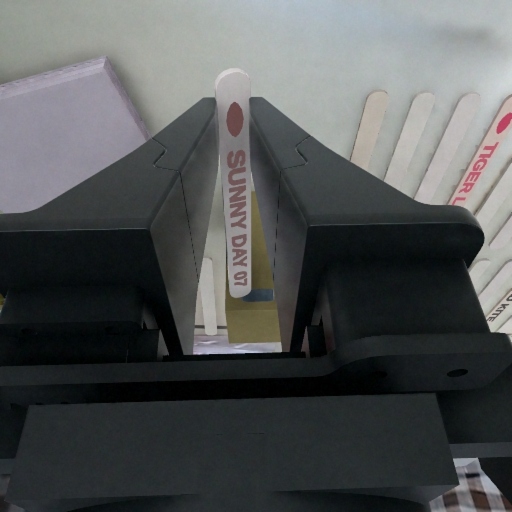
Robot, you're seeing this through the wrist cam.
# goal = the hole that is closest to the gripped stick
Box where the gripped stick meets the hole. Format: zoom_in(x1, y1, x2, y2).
zoom_in(190, 240, 290, 340)
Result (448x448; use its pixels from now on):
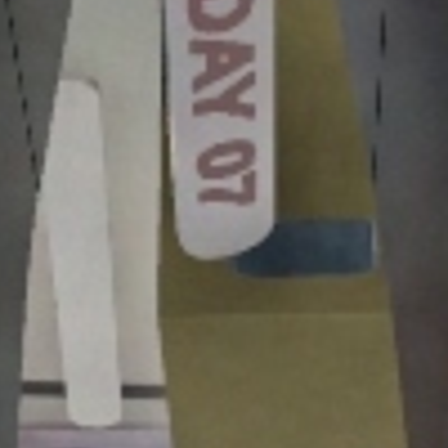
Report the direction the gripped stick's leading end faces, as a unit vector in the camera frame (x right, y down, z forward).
[-0.01, 0.59, 0.81]
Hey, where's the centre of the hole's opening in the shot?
[303, 248]
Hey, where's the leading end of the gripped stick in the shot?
[226, 248]
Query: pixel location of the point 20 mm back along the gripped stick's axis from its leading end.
[222, 137]
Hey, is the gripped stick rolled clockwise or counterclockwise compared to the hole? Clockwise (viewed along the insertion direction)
Counterclockwise
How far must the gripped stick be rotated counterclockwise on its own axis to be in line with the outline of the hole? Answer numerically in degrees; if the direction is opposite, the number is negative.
-15
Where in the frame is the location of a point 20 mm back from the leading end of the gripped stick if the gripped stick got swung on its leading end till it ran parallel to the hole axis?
[220, 140]
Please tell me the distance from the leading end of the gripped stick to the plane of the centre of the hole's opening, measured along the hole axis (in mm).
0.4
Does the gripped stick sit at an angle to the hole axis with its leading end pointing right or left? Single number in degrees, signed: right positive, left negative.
-1
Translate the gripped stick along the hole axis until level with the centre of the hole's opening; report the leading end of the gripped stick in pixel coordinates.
[226, 250]
